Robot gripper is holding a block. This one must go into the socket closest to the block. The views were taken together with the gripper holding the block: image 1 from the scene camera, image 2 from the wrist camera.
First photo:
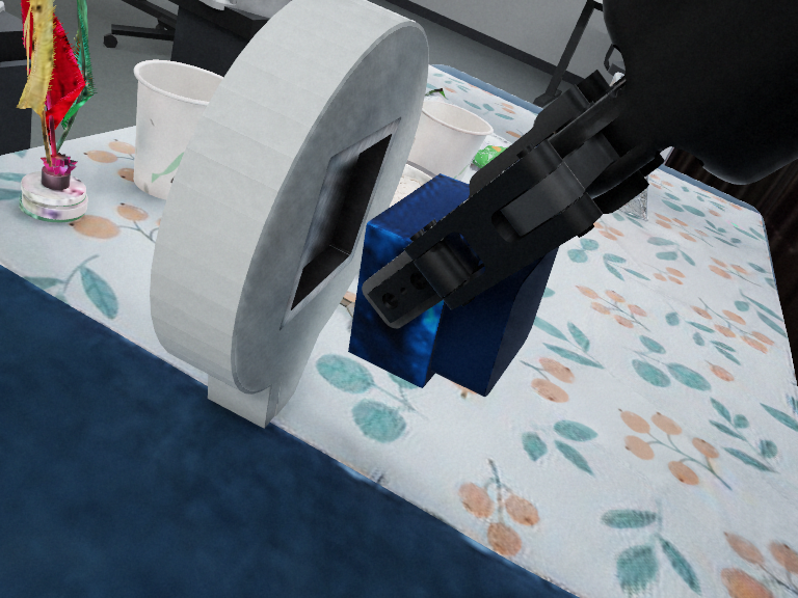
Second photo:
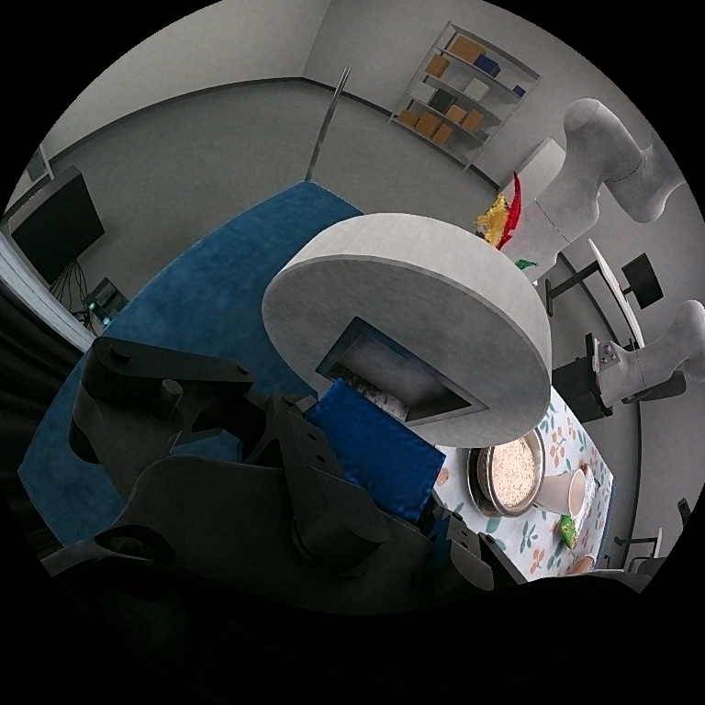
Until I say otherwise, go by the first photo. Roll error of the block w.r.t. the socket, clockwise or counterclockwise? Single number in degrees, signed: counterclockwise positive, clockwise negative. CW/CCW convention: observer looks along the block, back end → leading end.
6
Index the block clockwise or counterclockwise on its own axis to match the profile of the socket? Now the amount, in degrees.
Clockwise, 6°
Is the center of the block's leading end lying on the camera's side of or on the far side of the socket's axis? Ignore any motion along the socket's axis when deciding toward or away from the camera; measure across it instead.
Far side
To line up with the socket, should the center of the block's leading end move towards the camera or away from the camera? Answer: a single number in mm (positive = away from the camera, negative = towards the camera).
-7.5
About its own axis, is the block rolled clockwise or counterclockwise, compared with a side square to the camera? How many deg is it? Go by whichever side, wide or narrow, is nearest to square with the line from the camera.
Counterclockwise, 34°
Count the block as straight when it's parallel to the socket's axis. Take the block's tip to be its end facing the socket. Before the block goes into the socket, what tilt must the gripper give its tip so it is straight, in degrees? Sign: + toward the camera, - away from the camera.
+12°
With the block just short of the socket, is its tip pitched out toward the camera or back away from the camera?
Back away from the camera
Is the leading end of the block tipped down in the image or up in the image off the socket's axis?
Down
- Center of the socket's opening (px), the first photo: [343, 218]
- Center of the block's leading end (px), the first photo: [395, 260]
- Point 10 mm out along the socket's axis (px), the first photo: [363, 228]
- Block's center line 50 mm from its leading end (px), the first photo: [500, 306]
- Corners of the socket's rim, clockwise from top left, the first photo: [332, 169], [392, 132], [350, 254], [289, 311]
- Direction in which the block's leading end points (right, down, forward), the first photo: [-0.86, -0.39, 0.32]
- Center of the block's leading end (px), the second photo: [369, 436]
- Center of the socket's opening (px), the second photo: [390, 388]
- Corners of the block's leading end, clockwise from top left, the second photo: [338, 377], [447, 456], [388, 472], [312, 418]
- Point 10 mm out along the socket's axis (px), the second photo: [383, 403]
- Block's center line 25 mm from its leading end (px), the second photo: [345, 473]
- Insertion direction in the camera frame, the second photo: [0.43, -0.77, 0.47]
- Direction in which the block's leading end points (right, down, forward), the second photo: [0.51, -0.62, 0.60]
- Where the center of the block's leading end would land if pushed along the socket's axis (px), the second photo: [387, 395]
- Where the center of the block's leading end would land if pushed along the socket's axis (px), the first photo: [340, 234]
